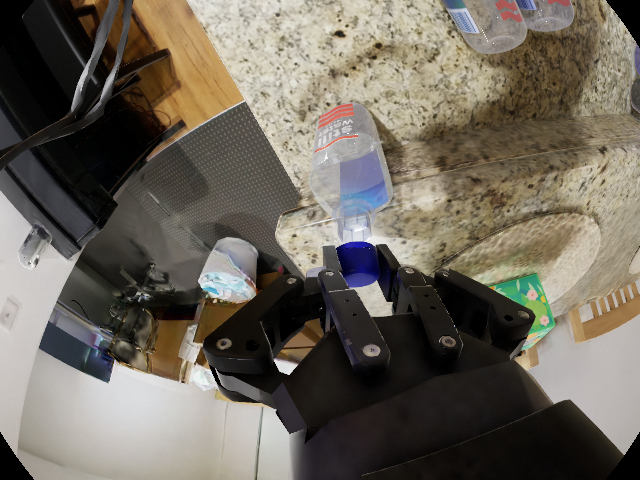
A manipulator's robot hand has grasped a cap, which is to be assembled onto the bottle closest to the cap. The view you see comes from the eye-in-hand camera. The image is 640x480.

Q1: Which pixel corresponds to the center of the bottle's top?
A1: [354, 235]
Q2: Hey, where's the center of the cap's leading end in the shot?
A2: [354, 252]
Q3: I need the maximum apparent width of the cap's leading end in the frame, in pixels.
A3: 44
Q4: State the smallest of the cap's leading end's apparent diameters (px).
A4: 21
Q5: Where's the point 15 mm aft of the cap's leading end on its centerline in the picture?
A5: [356, 273]
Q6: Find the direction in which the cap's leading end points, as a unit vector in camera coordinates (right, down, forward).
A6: [-0.03, -0.85, 0.52]
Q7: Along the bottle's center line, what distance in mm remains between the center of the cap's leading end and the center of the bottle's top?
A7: 13 mm
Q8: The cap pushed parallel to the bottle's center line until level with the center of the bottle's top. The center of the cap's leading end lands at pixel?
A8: [354, 238]
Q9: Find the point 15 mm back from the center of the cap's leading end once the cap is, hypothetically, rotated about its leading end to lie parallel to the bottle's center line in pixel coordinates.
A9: [355, 271]
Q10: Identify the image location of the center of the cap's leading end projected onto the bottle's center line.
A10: [355, 249]
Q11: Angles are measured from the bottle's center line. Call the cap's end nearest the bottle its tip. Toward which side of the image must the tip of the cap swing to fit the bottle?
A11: Right
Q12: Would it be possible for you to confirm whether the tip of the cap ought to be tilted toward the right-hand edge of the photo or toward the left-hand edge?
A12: It ought to be tilted toward the right-hand edge.
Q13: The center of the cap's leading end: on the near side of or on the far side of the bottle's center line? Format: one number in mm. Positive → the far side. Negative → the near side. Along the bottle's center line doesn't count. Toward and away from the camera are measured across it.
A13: 3
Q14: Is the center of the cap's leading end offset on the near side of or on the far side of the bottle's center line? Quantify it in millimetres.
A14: 3 mm to the far side
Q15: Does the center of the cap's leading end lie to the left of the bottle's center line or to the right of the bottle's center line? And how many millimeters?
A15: 1 mm left
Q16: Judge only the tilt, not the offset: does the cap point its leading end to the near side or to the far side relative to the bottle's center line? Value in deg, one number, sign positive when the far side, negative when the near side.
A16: -9
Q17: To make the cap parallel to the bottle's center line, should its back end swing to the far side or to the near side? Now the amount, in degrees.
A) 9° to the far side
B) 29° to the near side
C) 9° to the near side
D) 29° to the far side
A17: C
